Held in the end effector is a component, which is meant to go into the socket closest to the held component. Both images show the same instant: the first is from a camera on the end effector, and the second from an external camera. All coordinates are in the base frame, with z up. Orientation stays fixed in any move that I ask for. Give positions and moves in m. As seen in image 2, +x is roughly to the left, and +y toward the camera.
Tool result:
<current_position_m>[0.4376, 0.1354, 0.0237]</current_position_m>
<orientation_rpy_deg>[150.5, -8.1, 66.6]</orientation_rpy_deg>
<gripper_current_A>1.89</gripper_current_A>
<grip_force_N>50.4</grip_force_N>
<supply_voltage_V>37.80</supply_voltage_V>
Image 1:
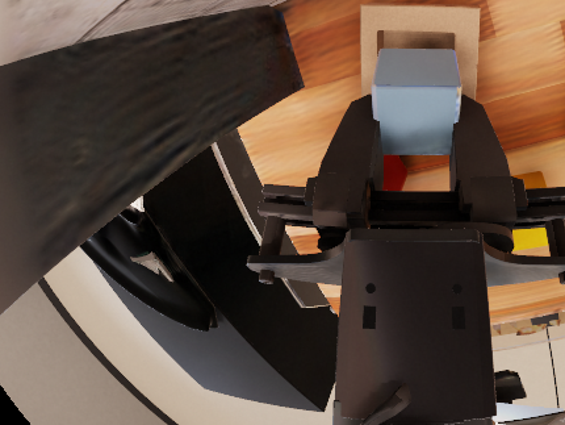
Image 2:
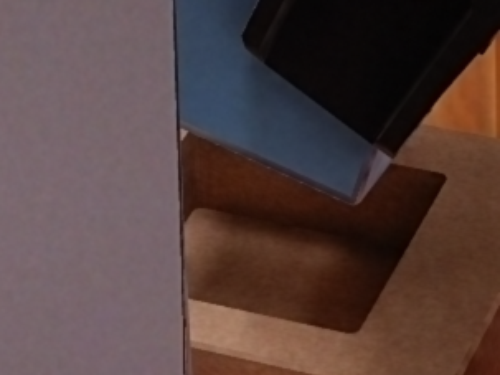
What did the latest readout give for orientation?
[150.5, -8.1, 66.6]

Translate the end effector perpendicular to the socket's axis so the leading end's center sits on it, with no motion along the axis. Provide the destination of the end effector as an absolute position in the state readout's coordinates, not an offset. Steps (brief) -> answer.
Now at [0.4376, 0.1354, 0.0237]
Move by [0.0021, 0.0026, 0.0000]
x: 0.4376 + 0.0021 = 0.4397
y: 0.1354 + 0.0026 = 0.1380
z: 0.0237 + 0.0000 = 0.0237
Final answer: [0.4397, 0.1380, 0.0237]
